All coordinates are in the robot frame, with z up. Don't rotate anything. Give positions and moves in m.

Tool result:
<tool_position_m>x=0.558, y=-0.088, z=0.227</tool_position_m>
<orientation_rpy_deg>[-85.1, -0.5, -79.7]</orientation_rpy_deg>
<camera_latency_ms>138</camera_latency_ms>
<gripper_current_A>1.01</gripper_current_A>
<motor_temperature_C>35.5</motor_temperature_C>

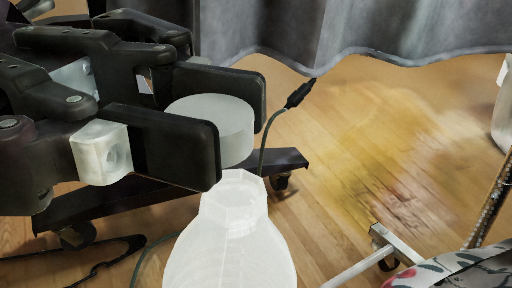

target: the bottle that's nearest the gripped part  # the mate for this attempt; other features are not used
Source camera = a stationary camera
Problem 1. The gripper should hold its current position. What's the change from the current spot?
x=0.000, y=0.000, z=0.000
